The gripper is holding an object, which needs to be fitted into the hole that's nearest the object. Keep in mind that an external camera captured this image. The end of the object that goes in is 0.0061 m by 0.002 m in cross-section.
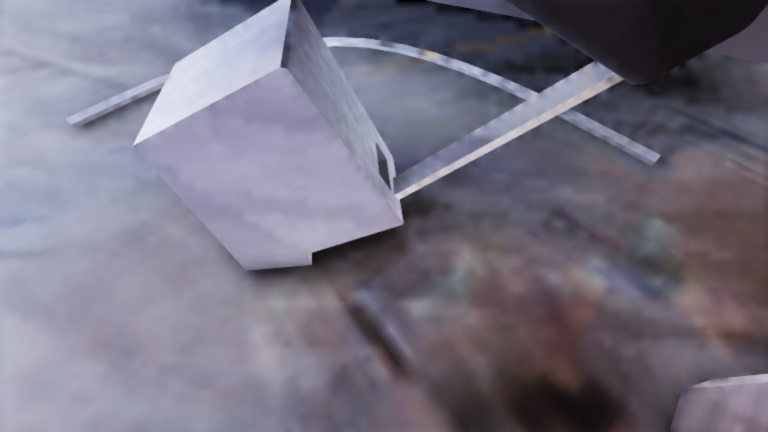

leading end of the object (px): x=395, y=188
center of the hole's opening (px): x=383, y=165
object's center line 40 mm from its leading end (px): x=574, y=91
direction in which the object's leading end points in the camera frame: [-0.80, 0.40, 0.45]
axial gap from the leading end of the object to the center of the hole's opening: 2.6 mm
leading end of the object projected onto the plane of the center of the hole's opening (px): x=386, y=192
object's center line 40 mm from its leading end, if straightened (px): x=575, y=126

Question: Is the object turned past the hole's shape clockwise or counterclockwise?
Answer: clockwise

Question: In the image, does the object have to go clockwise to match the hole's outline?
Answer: No.

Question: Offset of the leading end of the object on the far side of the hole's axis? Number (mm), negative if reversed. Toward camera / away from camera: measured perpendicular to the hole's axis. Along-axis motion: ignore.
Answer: -6.6

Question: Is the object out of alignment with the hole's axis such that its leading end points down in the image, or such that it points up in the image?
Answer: down

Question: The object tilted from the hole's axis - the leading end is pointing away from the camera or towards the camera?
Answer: away

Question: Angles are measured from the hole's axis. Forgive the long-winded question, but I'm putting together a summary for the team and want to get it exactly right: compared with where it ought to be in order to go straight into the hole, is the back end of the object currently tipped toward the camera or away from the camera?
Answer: Toward
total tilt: 13 degrees
